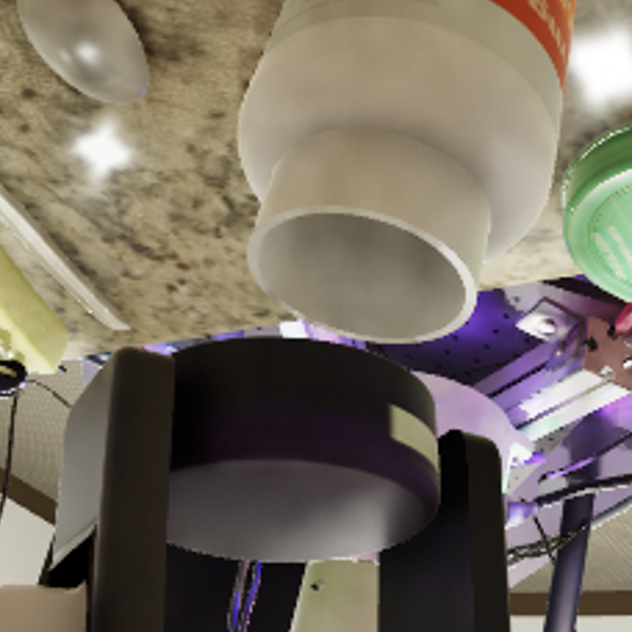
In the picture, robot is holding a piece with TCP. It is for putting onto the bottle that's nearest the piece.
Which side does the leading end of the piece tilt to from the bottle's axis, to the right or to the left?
left
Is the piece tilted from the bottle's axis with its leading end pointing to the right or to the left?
left
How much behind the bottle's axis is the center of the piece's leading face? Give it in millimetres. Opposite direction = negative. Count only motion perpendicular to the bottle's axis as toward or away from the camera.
-4
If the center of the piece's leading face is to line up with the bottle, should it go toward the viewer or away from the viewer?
away
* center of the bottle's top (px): (359, 280)
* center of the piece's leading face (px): (279, 412)
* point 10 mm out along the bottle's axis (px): (344, 339)
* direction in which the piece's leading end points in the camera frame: [-0.04, -0.84, 0.55]
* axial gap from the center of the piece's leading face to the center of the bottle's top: 25 mm
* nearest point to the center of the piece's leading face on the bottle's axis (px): (318, 436)
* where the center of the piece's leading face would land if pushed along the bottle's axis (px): (325, 254)
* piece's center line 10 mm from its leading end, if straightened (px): (259, 482)
